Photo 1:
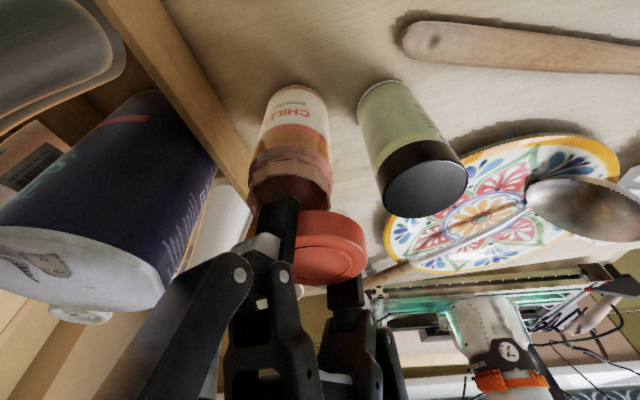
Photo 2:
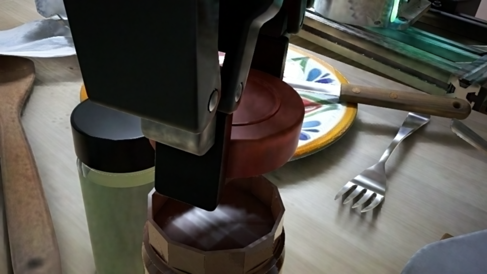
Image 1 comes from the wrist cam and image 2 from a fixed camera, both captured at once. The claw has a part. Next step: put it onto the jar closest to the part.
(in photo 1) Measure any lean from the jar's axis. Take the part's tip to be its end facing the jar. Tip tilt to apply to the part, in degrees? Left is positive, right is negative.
+2°
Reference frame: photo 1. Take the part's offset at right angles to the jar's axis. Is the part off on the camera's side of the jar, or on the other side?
the other side
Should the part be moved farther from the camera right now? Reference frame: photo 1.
No
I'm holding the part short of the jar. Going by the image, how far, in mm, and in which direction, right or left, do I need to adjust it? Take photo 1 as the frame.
15.8 mm, left
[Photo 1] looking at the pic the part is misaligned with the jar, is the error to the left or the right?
to the right
